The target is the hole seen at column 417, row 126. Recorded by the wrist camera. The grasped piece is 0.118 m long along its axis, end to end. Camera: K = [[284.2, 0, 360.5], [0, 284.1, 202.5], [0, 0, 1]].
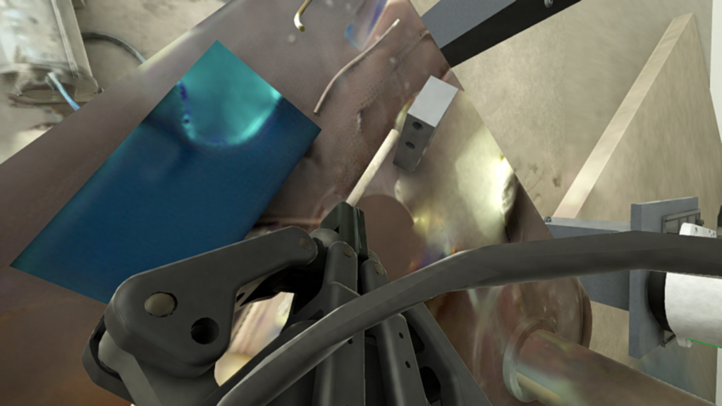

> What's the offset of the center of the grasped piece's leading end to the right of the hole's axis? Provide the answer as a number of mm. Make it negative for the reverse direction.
-8.9

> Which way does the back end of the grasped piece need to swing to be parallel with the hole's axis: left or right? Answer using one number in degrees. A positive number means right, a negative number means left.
0

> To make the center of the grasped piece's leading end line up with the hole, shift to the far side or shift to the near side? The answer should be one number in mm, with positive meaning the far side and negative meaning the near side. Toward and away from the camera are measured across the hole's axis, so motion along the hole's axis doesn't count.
5.4

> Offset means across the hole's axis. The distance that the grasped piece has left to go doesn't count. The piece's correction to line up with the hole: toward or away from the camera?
Away

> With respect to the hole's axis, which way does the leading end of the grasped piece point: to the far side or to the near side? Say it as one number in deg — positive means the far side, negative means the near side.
-10

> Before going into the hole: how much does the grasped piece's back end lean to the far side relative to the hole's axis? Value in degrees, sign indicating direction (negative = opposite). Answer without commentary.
10

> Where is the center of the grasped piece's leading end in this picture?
[395, 132]

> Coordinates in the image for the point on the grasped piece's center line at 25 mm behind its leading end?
[372, 169]

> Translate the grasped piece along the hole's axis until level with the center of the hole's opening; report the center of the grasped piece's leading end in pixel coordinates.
[407, 113]
